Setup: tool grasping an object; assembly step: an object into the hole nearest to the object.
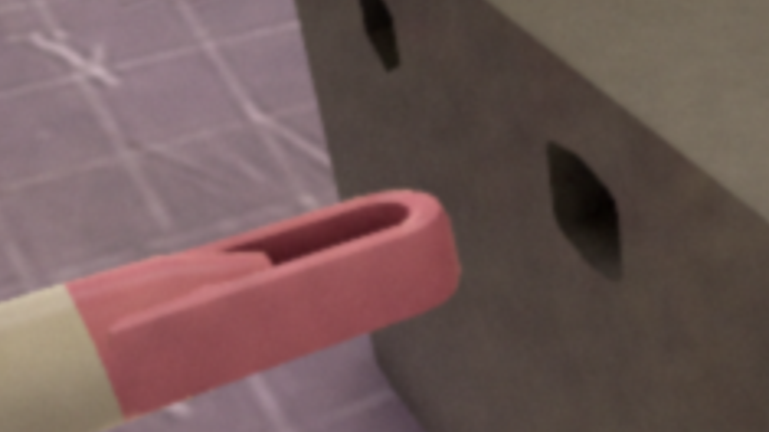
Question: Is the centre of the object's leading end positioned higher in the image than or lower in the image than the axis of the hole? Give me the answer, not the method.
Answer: higher

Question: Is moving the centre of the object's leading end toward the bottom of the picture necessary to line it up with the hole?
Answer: yes

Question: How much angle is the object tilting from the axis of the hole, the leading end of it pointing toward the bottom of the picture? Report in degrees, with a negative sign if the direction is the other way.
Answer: -0.4

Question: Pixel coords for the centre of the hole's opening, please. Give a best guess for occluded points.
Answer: [584, 212]

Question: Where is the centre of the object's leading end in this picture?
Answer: [449, 234]

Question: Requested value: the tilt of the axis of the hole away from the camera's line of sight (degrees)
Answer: 68.1

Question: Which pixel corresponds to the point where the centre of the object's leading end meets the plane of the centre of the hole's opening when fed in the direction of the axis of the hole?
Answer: [579, 192]
